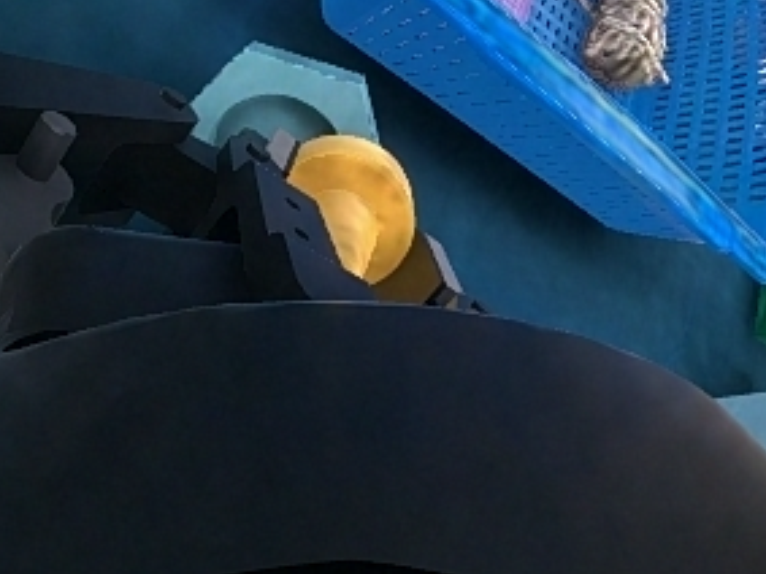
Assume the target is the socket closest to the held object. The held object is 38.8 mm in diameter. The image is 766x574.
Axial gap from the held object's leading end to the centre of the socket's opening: 10 mm
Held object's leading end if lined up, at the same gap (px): x=268, y=176
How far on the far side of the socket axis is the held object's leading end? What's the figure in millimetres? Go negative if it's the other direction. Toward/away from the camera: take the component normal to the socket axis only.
0
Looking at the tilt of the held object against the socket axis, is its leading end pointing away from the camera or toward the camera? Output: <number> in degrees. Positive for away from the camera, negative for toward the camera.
+1.3
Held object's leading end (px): x=340, y=201
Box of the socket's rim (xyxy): [204, 94, 346, 230]
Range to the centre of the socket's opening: 18.2 cm
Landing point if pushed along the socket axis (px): x=342, y=188
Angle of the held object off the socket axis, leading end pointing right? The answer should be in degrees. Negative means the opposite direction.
0.0
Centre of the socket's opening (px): x=274, y=165
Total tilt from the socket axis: 1.3°
